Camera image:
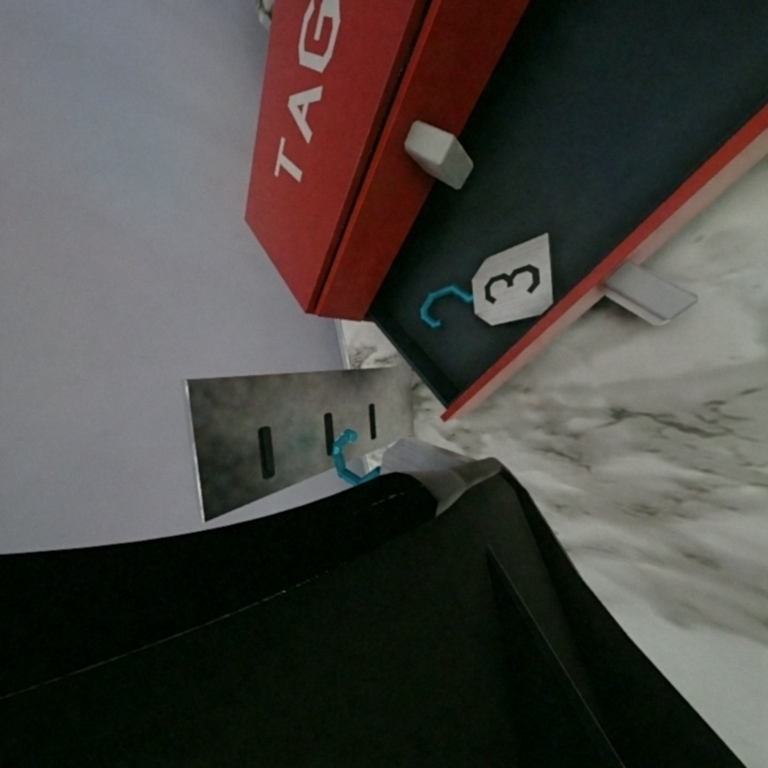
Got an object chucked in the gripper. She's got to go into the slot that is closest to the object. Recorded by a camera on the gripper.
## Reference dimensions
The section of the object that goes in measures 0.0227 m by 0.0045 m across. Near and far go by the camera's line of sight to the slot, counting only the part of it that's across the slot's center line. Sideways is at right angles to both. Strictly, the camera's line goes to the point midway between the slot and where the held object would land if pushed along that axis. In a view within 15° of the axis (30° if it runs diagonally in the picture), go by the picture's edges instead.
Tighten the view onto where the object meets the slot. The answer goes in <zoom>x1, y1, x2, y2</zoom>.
<zoom>290, 390, 400, 500</zoom>
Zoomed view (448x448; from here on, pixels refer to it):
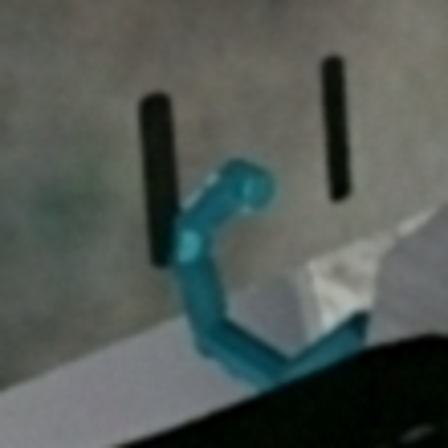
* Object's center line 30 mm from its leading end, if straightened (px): (357, 295)
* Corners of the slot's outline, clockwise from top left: (136, 96), (171, 89), (184, 260), (150, 273)

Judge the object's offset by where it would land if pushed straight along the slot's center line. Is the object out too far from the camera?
No

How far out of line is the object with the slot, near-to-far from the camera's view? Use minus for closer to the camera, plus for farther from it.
-1.4 mm

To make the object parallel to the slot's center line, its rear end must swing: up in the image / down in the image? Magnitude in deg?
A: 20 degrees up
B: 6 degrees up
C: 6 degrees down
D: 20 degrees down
B
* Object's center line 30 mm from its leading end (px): (347, 326)
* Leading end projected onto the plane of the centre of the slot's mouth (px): (137, 218)

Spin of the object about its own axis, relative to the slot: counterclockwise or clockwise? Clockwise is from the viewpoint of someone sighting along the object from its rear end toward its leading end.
Clockwise

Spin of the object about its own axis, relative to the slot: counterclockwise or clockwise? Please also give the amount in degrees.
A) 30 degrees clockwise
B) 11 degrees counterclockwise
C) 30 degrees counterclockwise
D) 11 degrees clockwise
D
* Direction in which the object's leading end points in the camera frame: [-0.69, -0.10, 0.72]
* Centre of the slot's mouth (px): (161, 180)
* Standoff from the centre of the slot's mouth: 10.4 mm
